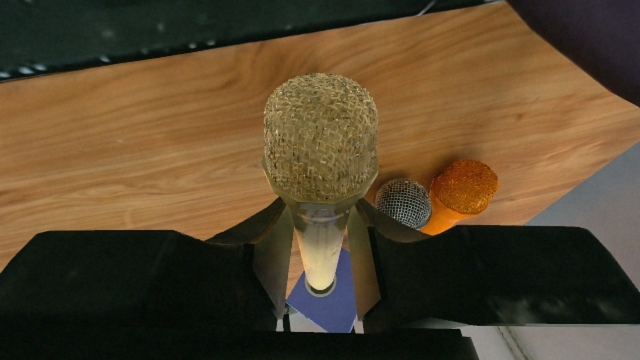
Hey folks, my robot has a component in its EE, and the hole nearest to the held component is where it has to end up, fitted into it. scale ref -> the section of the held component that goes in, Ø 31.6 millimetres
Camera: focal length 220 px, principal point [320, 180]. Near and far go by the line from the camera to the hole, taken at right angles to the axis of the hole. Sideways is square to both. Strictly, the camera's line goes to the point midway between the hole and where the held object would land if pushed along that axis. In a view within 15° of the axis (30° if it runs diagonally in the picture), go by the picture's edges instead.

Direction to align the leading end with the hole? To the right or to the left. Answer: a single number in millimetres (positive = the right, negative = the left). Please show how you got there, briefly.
Leading end at [320, 278], hole at [320, 279]
Gap along the axis ≈ 1.8 mm
Pushed straight in, it lands at [320, 278]
Its miss has a component of 0.0 px to the left
Scale that way ≈ 0.86 px/mm
Offset = 0.0 / 0.86 = 0.0 mm
=> 0.0
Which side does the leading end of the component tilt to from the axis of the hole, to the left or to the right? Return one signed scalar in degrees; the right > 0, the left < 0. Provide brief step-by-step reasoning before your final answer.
Leading end at [320, 278]
50 mm back along its center line: [320, 265]
If it were straight, that would be at [314, 265]
The difference has a component of 5.0 px to the right
At about 1.02 px/mm, that's 5.0 / 1.02 = 4.9 mm
Its rear end leans asin(4.9 / 50) = 6° that way, so its leading end points to the left
=> -6
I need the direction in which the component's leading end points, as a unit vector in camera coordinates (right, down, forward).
[0.00, 0.62, 0.79]
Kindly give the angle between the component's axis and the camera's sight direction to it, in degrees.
14 degrees
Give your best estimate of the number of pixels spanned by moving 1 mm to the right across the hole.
0.9
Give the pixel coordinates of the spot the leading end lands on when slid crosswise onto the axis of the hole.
[320, 278]
